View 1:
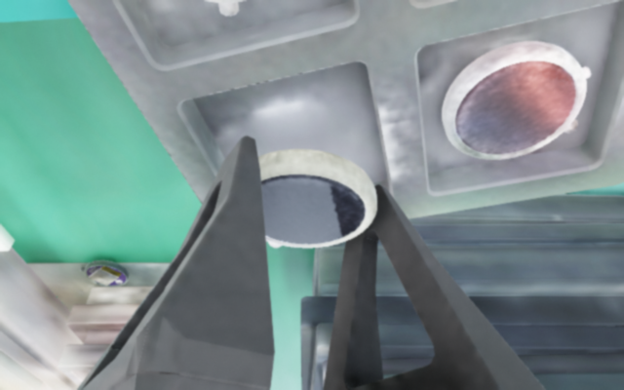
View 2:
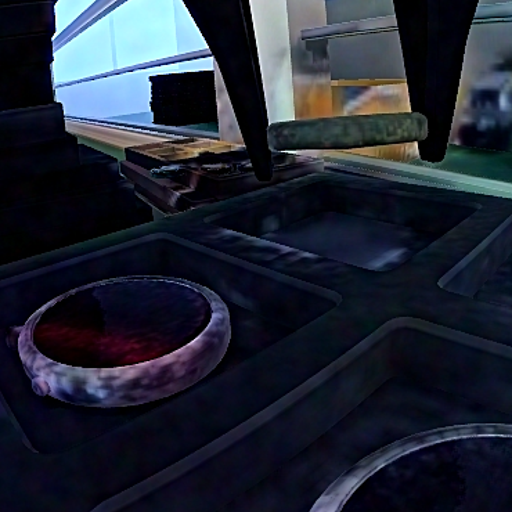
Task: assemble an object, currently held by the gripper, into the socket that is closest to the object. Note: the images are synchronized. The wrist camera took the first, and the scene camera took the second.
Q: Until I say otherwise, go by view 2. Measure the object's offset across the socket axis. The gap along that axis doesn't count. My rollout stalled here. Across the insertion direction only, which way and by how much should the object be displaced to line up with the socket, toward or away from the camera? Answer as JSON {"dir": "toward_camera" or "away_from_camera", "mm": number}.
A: {"dir": "away_from_camera", "mm": 5.3}
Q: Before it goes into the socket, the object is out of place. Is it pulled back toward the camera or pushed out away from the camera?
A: Pulled back
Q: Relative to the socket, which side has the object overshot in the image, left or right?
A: Right
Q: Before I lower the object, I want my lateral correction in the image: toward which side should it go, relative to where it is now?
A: The left.
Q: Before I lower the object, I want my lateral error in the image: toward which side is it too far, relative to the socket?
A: The right.
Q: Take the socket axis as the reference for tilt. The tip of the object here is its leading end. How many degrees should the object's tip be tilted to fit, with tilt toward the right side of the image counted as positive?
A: -2°
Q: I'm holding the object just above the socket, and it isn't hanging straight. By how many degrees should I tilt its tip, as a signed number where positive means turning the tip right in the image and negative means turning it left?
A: -2°
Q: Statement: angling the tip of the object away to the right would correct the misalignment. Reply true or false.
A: false
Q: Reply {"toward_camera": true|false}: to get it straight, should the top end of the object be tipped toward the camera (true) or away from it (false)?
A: {"toward_camera": true}
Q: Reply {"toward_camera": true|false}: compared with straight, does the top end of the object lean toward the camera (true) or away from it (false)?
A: {"toward_camera": false}
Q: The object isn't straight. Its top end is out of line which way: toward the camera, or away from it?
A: away
